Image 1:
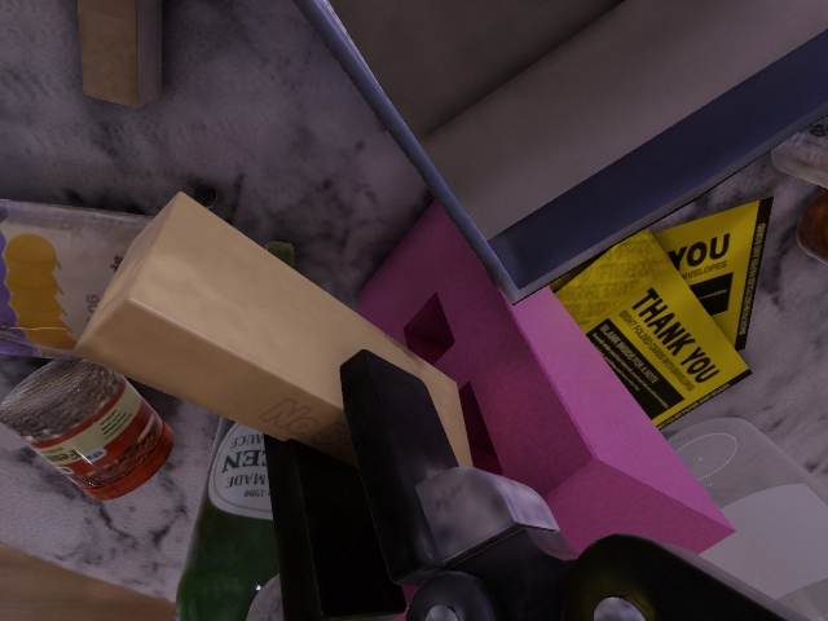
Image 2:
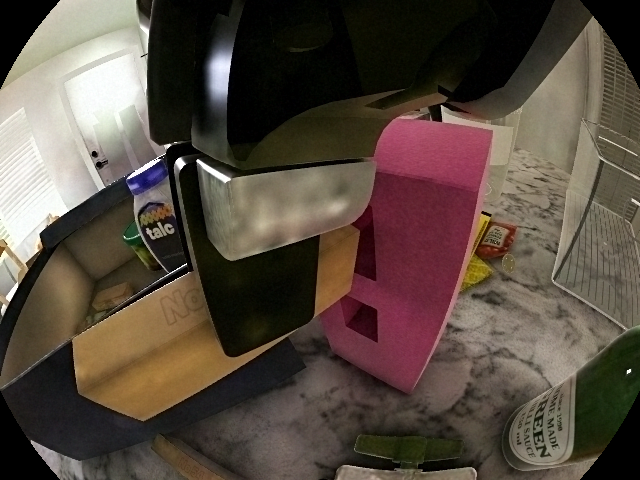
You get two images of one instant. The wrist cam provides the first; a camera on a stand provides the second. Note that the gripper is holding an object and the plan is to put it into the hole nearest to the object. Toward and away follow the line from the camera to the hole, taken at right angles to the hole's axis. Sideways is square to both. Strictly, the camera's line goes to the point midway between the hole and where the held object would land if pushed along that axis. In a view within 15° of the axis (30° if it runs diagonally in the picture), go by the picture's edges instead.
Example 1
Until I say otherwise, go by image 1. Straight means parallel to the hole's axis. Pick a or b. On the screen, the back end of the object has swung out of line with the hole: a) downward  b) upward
b
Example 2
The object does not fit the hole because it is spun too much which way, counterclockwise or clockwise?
clockwise
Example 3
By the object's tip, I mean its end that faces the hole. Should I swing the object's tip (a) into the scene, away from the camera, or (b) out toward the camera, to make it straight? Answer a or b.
b
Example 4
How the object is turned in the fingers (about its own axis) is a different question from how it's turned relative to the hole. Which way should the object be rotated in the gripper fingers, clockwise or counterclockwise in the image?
Counterclockwise
